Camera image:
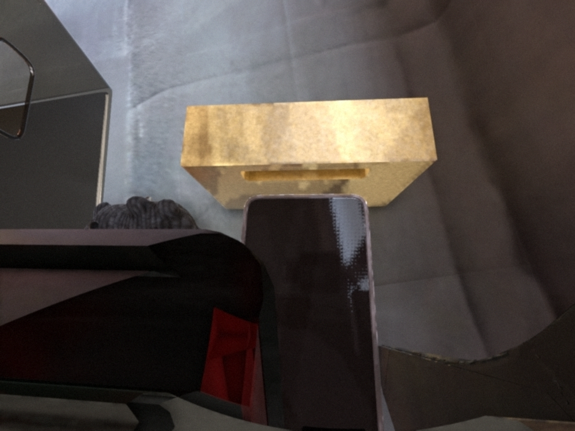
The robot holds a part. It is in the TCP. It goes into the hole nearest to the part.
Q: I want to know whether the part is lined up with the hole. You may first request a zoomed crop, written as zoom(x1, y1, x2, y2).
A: zoom(120, 80, 460, 420)
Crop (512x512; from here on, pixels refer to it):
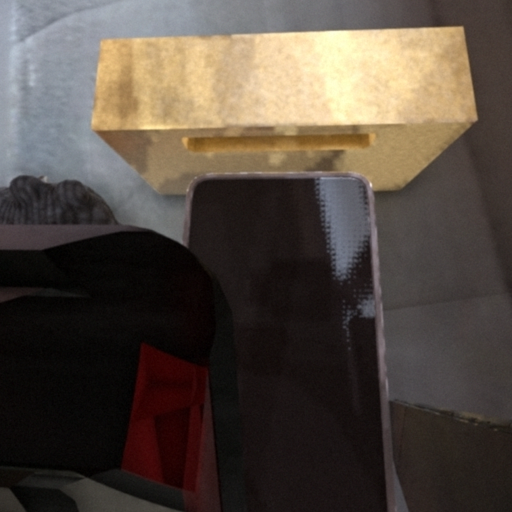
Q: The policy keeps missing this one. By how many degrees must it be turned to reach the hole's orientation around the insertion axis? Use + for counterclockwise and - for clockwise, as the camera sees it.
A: -2.7°
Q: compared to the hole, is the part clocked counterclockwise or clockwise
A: counterclockwise
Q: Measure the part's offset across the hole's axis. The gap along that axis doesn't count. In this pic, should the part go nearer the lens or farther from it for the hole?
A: Nearer
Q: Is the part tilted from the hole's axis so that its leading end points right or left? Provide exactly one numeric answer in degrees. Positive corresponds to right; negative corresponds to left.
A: 1.4
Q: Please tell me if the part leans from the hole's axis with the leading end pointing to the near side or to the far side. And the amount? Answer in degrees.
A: Far side, 4.0°
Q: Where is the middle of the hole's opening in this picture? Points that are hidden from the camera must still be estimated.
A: [277, 143]
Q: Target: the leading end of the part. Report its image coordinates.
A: [278, 176]
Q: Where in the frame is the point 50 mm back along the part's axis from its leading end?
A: [276, 315]
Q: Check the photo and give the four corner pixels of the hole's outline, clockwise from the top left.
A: [180, 137], [377, 133], [368, 149], [188, 152]
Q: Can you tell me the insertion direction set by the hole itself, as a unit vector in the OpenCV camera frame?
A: [0.00, -0.97, 0.25]
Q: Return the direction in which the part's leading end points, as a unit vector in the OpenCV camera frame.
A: [0.03, -0.95, 0.31]
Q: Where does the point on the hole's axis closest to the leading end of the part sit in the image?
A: [278, 174]
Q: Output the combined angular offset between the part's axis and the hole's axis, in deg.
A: 4.2°
